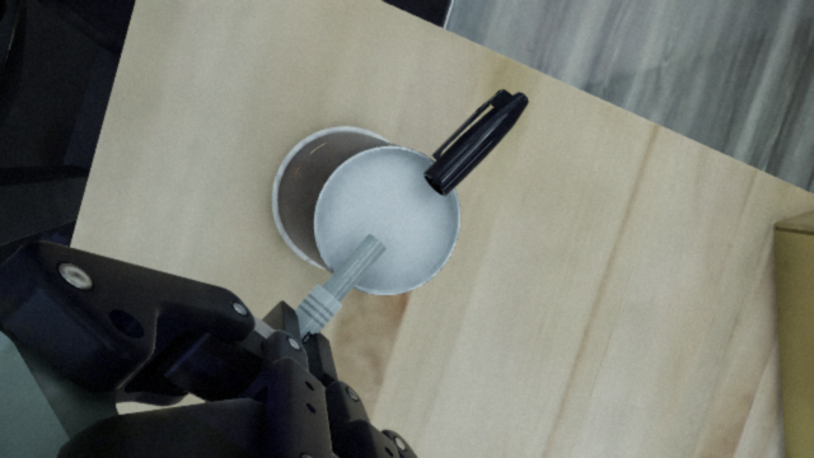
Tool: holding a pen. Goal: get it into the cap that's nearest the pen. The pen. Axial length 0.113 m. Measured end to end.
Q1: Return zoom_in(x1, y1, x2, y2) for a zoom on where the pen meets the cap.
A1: zoom_in(300, 150, 480, 330)
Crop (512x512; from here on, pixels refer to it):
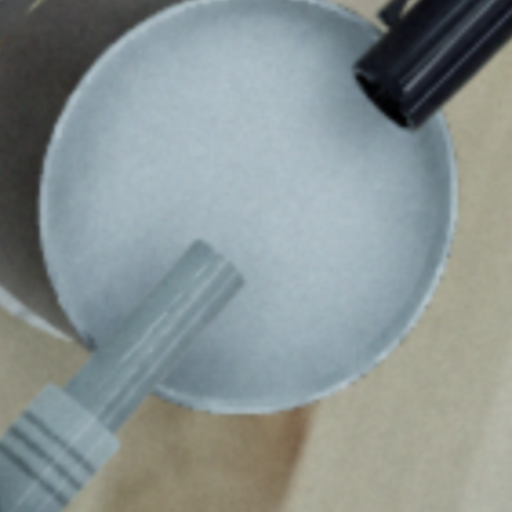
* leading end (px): [219, 262]
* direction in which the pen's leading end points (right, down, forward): [0.63, -0.73, 0.28]
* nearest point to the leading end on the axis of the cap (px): [218, 261]
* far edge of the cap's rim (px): [377, 105]

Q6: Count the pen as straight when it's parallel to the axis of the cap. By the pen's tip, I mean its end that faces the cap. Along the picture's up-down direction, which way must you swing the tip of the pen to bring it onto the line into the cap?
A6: Downward
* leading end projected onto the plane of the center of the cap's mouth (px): [384, 99]
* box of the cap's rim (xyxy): [355, 72, 409, 127]
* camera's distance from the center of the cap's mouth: 18.7 cm
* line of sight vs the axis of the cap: 78°
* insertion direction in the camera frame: [0.71, -0.70, 0.10]
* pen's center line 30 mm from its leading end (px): [67, 434]
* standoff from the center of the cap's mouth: 31 mm
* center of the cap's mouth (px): [382, 100]

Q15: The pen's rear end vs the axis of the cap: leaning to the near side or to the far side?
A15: near side

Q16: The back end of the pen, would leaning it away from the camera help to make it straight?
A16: Yes

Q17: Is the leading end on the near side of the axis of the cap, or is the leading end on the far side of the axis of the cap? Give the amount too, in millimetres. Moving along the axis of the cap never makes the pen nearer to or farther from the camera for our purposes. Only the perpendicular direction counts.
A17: Unclear from this view: somewhere between 4 mm to the near side and 7 mm to the far side. A closer look or another angle would help.
